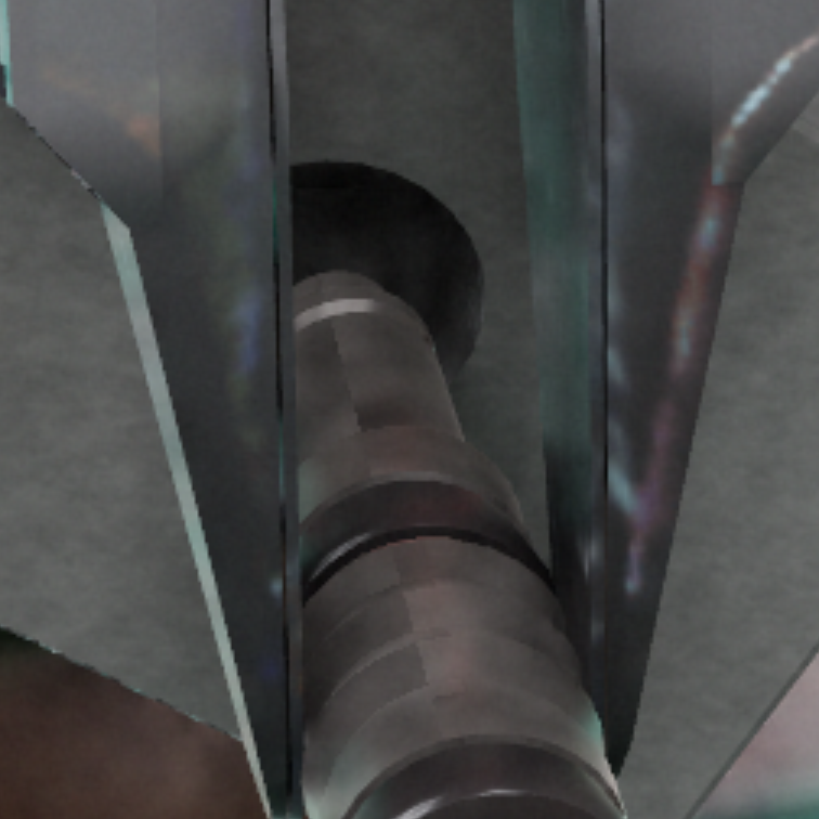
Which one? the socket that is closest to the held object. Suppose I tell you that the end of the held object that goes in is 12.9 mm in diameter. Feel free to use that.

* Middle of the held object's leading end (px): [334, 327]
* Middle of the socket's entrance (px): [330, 299]
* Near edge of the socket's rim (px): [327, 160]
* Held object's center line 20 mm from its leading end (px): [384, 511]
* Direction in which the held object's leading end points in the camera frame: [-0.18, -0.47, 0.86]
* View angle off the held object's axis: 28°
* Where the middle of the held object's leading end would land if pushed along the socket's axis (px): [333, 271]
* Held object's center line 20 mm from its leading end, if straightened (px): [338, 523]
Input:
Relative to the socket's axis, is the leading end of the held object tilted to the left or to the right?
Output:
Left
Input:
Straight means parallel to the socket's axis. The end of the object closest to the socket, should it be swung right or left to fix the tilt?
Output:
It should be swung right.
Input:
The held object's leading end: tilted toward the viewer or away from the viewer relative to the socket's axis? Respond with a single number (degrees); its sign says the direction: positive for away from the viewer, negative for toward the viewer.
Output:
2
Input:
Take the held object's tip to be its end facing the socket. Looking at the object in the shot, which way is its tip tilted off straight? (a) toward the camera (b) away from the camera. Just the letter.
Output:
b
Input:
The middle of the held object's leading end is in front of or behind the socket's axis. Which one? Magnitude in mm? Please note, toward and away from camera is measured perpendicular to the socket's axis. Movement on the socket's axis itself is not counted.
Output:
2 mm in front
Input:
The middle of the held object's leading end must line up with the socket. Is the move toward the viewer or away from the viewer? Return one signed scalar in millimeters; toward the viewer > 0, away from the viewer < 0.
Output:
-2
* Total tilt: 7°
